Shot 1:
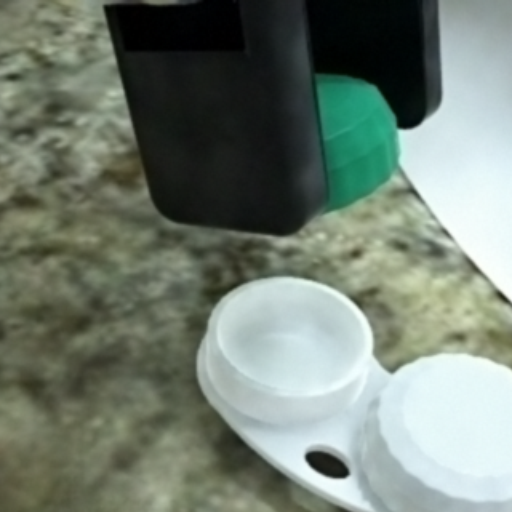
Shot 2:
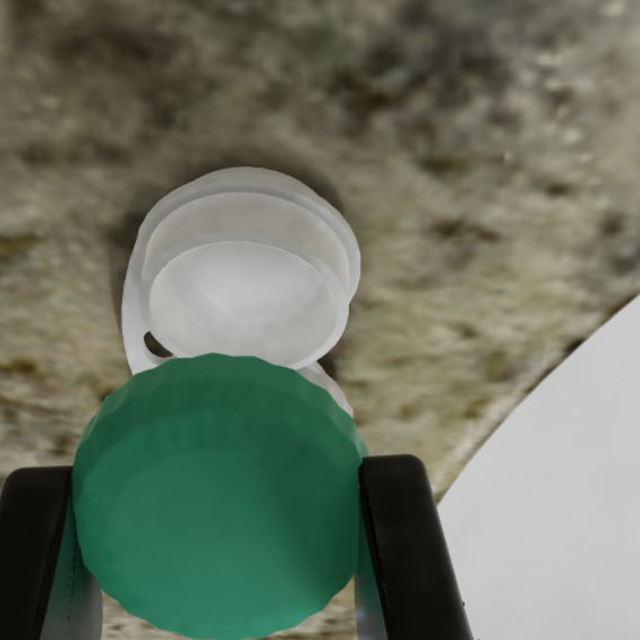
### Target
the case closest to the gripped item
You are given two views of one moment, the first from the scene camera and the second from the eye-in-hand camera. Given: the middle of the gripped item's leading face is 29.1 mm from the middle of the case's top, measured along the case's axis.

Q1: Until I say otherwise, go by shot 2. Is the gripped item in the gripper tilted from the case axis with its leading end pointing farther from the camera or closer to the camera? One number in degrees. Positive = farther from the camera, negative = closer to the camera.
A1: 22
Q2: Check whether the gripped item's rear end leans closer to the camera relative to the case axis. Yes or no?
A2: Yes
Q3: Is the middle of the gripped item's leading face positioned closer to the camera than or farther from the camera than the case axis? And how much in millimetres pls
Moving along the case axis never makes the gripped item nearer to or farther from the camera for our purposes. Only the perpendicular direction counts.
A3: 4.1 mm closer
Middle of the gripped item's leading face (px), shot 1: (288, 174)
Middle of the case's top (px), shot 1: (291, 332)
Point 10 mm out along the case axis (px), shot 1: (298, 288)
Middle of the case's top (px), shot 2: (243, 311)
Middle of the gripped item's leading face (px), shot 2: (224, 483)
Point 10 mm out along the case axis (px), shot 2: (237, 371)
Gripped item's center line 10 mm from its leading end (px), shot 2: (217, 540)
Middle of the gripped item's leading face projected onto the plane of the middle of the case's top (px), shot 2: (243, 289)
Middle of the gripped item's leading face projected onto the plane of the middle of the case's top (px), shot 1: (271, 320)
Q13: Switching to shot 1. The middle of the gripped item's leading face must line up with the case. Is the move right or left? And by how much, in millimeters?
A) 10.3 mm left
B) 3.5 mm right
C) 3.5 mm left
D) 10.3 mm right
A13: B
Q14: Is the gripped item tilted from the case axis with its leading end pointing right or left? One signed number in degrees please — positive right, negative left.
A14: 19
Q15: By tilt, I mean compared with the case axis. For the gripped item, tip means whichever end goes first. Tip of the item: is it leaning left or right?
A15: Right.
